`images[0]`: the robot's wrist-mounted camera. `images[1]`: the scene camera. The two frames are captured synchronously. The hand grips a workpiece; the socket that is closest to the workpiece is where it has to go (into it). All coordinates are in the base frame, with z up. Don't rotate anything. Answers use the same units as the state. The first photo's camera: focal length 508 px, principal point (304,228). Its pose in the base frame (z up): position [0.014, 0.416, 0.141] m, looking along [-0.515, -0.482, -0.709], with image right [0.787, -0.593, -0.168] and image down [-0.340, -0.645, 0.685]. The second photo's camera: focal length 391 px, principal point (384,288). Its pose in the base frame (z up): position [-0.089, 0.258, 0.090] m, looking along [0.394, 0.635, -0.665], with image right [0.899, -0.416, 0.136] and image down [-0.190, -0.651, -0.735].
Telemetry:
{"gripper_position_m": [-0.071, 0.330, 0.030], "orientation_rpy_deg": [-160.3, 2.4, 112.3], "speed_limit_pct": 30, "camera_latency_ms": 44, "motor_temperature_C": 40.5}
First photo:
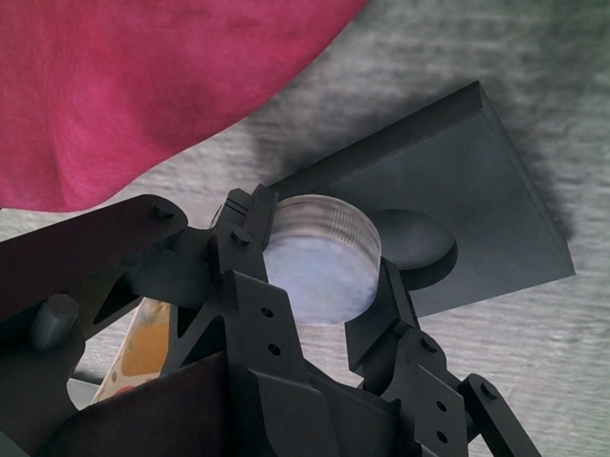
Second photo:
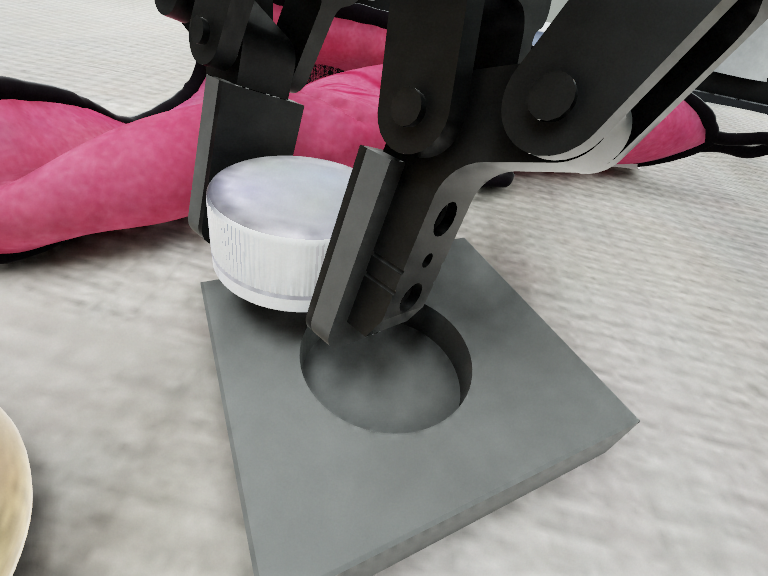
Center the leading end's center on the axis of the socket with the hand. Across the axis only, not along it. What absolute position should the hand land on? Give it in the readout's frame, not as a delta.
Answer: [-0.058, 0.305, 0.030]
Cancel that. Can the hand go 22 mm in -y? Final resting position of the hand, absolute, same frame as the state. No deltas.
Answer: [-0.071, 0.308, 0.030]
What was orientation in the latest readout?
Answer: [-160.3, 2.4, 112.3]
